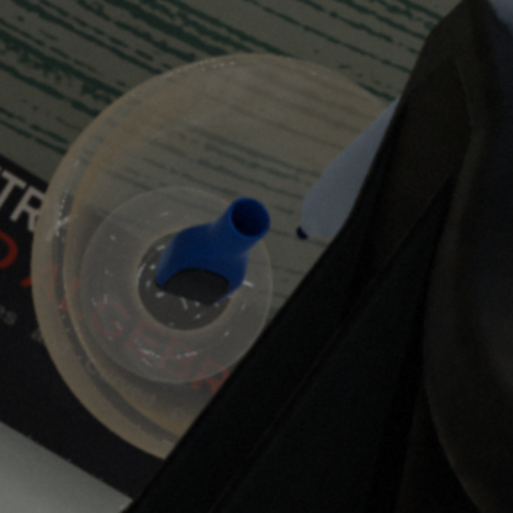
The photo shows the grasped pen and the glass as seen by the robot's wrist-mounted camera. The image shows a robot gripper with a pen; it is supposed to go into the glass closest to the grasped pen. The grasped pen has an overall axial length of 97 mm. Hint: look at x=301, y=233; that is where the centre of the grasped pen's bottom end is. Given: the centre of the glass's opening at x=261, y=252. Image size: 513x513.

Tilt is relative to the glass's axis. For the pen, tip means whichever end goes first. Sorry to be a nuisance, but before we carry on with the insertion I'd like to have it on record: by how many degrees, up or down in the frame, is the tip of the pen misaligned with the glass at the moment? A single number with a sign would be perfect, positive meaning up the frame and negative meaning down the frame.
-12°
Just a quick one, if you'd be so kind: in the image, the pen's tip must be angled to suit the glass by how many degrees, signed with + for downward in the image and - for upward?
-12°
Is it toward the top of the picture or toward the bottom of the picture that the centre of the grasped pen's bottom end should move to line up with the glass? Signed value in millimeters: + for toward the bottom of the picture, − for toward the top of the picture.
+1
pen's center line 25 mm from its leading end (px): x=356, y=184
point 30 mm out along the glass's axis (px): x=295, y=240
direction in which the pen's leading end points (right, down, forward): [-0.31, 0.39, 0.86]
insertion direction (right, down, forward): [-0.21, 0.20, 0.96]
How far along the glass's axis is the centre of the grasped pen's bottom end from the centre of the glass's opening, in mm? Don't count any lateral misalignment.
Can't tell exactly from nearly end-on: roughly 16 to 40 mm. A look from the side would help.
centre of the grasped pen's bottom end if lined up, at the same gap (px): x=295, y=240
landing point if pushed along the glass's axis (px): x=266, y=247
